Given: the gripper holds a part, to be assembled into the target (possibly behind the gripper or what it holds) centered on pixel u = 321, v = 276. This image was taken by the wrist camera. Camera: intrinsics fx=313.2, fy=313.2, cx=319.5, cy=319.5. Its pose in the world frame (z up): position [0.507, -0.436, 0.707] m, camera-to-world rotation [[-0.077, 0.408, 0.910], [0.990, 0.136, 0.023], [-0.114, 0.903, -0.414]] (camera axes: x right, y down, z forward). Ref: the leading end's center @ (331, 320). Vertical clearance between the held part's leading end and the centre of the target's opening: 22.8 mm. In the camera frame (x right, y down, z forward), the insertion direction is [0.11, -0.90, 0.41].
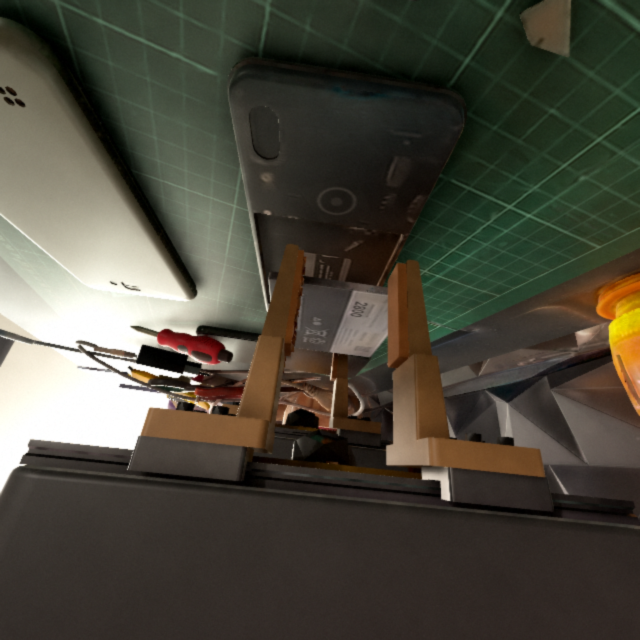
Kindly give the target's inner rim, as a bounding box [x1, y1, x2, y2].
[252, 212, 405, 316]
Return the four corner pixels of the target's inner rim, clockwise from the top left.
(252, 212), (405, 234), (364, 316), (267, 303)
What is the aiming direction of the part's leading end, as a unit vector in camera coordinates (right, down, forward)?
[0.10, -0.90, 0.42]
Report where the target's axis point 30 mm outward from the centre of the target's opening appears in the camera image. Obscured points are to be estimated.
(314, 328)
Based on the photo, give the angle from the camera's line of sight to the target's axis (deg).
58°
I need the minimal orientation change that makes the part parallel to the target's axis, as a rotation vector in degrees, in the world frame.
[1, 0, 0]
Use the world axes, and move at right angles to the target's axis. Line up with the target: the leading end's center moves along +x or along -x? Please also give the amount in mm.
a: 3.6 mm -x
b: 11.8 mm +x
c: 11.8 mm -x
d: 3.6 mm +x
a
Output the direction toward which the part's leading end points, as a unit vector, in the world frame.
[0.01, -0.01, -1.00]
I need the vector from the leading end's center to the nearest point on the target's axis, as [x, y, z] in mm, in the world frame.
[-3.6, -8.1, 0.0]
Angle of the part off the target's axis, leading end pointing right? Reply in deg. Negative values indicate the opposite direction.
-1
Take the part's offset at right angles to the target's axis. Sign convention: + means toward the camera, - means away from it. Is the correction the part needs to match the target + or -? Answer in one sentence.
The correction is +.
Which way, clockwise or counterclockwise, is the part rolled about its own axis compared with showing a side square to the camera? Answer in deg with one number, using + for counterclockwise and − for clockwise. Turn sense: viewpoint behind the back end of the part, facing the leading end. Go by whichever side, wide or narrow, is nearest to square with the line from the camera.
-5
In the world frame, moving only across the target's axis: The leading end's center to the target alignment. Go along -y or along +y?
-y
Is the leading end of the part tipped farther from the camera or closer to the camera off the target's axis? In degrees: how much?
0°
